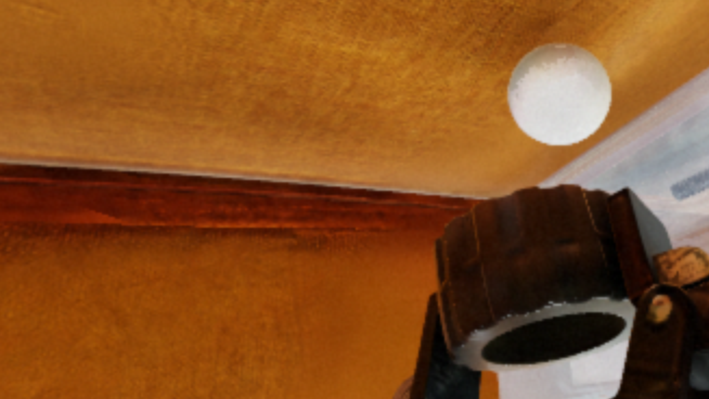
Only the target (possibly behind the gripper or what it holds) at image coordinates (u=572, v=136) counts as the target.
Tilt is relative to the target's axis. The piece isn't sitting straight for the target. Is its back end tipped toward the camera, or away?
Toward
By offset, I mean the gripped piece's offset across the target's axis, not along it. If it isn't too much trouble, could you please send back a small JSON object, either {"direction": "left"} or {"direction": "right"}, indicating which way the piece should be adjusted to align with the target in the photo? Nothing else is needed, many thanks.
{"direction": "right"}
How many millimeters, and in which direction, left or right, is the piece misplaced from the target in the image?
22.2 mm, left
